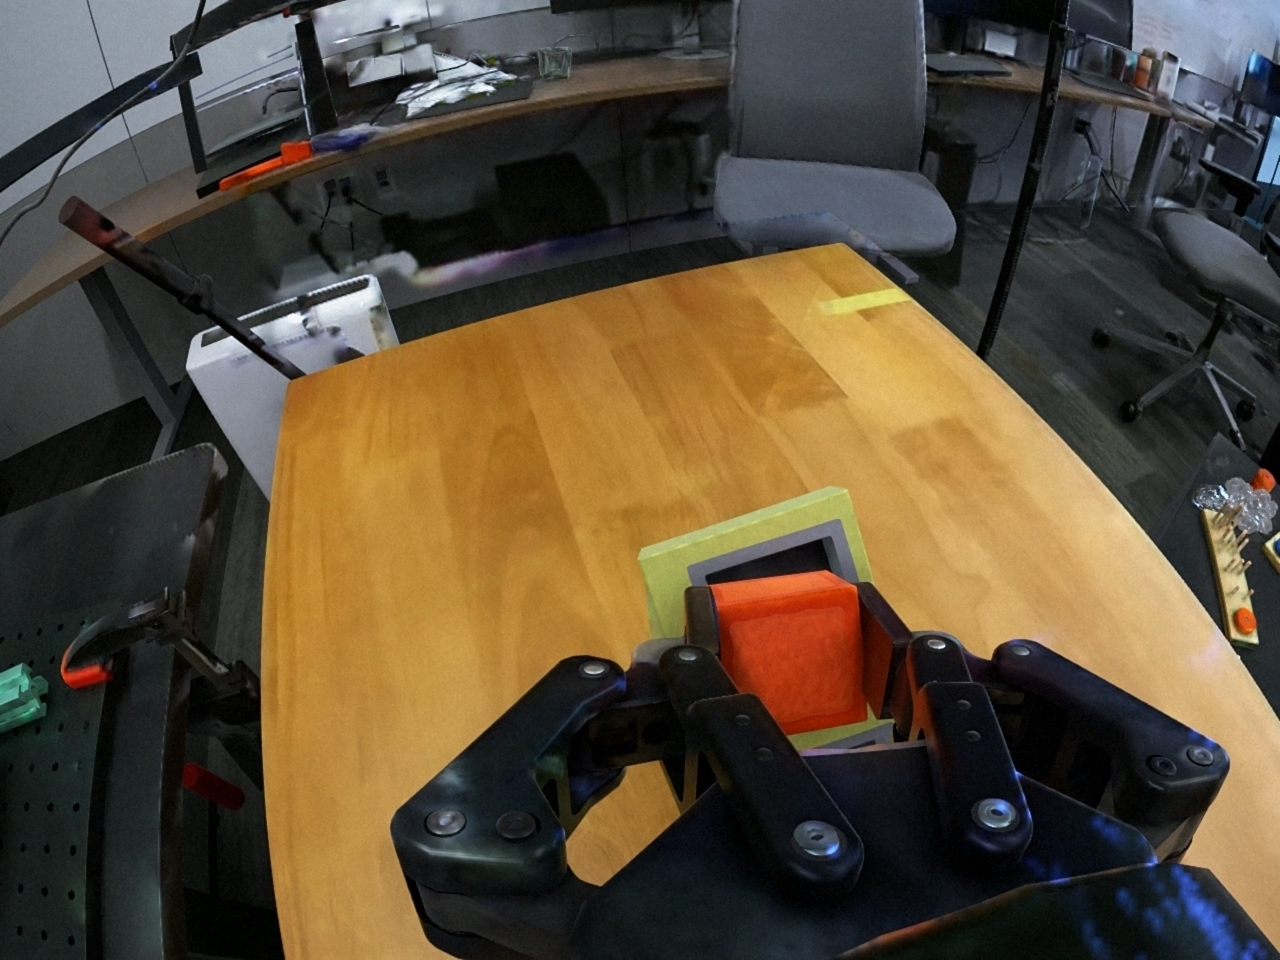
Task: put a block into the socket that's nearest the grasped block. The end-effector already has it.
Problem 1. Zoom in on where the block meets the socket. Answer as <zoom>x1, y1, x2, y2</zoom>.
<zoom>540, 450, 920, 830</zoom>
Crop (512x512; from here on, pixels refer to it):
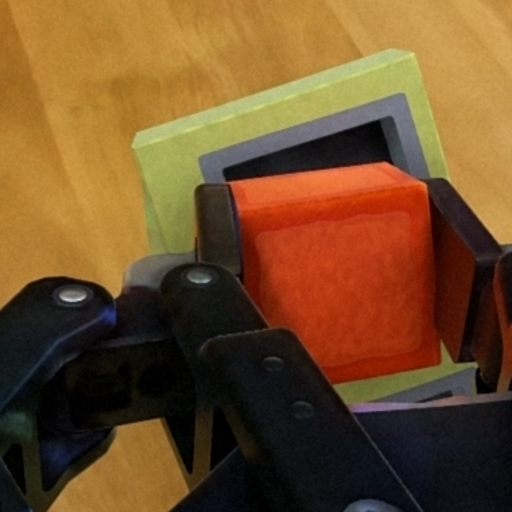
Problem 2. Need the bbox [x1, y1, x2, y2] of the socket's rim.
[220, 110, 438, 333]
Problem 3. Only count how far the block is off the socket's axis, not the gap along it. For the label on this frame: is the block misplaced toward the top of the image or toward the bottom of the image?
Bottom
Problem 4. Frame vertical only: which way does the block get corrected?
Toward the top
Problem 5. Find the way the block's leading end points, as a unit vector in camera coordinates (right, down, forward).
[0.03, 0.00, 1.00]
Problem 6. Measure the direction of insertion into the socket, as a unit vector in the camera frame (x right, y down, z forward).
[0.06, -0.03, 1.00]
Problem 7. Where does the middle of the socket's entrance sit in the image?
[333, 225]
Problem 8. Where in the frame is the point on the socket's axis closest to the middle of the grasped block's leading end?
[342, 238]
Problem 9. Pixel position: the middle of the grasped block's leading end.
[313, 255]
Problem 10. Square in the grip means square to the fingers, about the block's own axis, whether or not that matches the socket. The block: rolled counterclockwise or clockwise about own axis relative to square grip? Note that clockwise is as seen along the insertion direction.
counterclockwise
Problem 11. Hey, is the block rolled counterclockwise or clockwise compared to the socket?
clockwise
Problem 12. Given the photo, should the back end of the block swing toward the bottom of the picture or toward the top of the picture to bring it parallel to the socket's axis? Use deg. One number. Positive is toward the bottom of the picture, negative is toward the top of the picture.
2
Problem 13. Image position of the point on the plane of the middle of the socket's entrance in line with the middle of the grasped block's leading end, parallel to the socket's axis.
[306, 241]
